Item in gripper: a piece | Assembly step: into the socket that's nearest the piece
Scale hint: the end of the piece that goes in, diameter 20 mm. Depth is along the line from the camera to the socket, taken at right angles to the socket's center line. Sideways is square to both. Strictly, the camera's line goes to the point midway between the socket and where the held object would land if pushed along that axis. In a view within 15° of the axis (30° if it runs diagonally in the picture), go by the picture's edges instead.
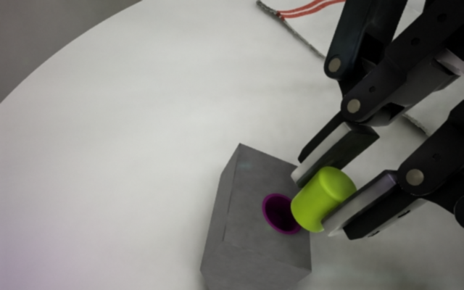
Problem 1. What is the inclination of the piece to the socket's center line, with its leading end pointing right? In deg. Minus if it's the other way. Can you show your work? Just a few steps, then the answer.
Leading end at (308, 213)
20 mm back along its center line: (333, 189)
If it were straight, that would be at (333, 190)
The difference has a component of 0.2 px right
At about 2.45 px/mm, that's 0.2 / 2.45 = 0.1 mm
Its back end leans asin(0.1 / 20) = 0° that way
=> 0
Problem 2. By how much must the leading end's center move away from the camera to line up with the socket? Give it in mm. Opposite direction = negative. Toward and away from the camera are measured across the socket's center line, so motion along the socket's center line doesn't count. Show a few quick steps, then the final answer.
Leading end at (308, 213), socket at (282, 213)
Gap along the axis ≈ 19.9 mm
Pushed straight in, it lands at (287, 233)
Its miss has a component of 10.5 px toward the camera
Scale that way ≈ 1.37 px/mm
Offset = 10.5 / 1.37 = 7.7 mm
=> 7.7
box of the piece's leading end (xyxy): [290, 196, 326, 232]
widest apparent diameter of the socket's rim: 41 px
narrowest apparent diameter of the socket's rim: 28 px
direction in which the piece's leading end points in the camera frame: [-0.39, 0.66, 0.65]
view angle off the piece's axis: 49°
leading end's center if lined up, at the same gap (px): (301, 192)
